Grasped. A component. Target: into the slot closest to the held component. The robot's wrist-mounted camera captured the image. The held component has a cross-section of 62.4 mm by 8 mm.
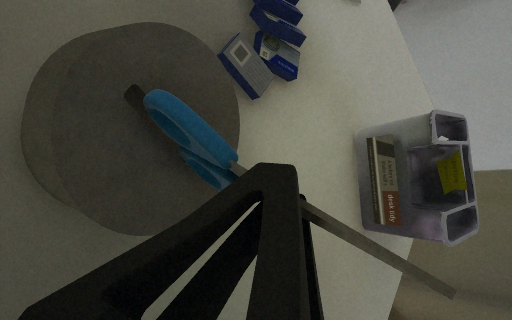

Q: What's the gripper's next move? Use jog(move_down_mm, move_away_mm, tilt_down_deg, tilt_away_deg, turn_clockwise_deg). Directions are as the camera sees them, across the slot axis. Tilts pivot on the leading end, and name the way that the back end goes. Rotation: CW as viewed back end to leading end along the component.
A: jog(0.2, 0.4, -10, 5, -4)
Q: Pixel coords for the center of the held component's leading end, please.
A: (173, 135)
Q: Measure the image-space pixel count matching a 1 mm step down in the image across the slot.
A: 1.9
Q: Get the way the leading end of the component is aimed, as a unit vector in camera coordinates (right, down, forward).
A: [-0.67, -0.33, 0.67]
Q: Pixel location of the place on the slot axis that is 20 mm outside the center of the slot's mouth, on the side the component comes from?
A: (195, 139)
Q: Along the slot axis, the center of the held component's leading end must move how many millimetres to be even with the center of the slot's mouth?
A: 3.1 mm
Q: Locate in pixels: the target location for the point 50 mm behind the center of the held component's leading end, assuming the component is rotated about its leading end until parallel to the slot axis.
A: (245, 149)
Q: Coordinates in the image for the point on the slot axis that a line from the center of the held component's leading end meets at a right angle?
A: (173, 135)
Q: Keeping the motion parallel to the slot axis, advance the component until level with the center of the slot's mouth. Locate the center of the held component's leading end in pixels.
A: (169, 134)
